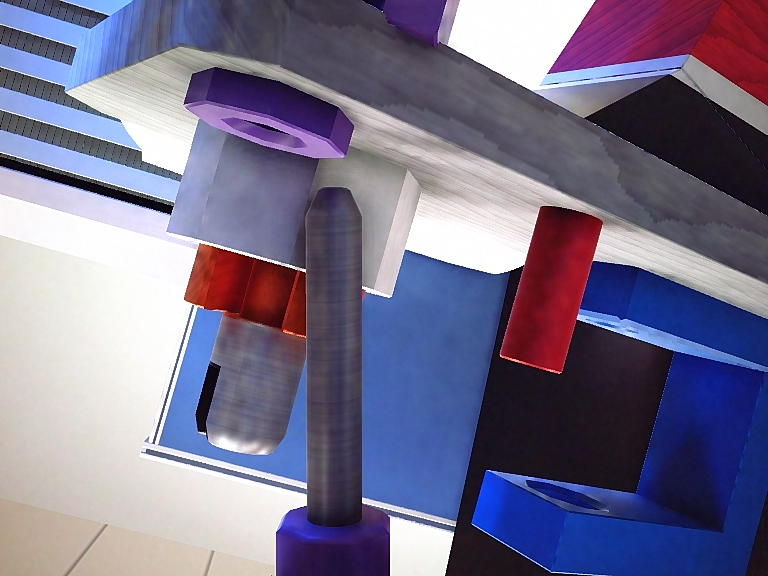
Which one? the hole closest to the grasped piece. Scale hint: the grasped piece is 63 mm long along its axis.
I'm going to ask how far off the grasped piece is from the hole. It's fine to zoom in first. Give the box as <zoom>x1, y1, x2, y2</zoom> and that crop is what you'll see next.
<zoom>140, 110, 500, 470</zoom>
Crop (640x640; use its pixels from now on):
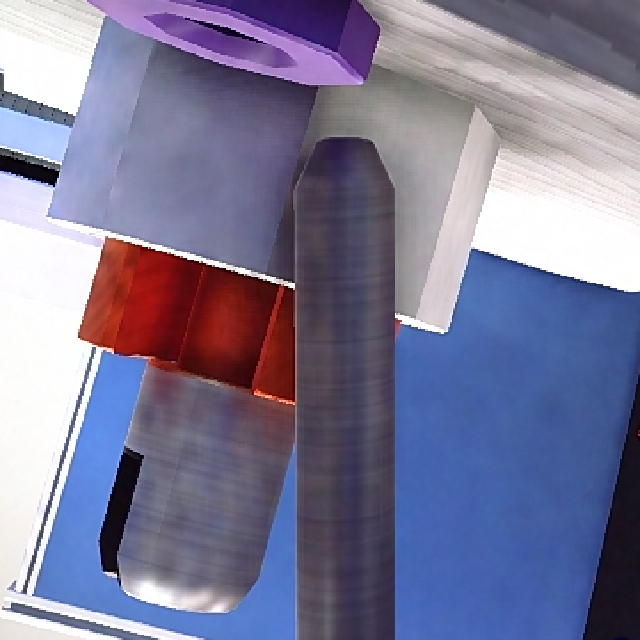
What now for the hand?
Swing the grasped piece's back end 16° to the left and 3° toward the viewer, pivoting on its leading end. Shift the grasped piece 9.6 mm to the left and 4.2 mm toward the viewer. Then slide it straight in.
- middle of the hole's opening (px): [222, 41]
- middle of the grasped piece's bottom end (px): [344, 138]
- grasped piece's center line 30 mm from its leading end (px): [345, 566]
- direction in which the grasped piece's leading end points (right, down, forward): [0.00, -1.00, -0.06]
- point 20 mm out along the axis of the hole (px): [138, 335]
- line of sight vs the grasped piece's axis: 86°
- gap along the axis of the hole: 3.3 mm
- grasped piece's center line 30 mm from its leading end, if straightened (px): [226, 557]
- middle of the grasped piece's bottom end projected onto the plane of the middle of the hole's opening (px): [357, 93]
